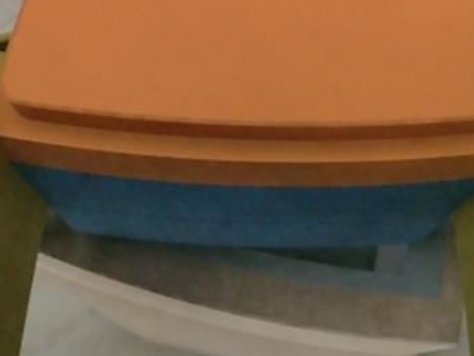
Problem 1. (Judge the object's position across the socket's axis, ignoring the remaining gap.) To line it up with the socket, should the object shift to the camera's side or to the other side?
the other side
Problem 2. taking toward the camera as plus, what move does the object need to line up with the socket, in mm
-3 mm
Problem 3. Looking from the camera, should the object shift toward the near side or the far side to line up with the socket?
Far side
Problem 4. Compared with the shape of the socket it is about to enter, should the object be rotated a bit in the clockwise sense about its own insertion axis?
Yes
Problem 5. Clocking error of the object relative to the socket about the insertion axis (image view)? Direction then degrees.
CCW 11.8 deg
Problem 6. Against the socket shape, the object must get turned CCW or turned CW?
CW
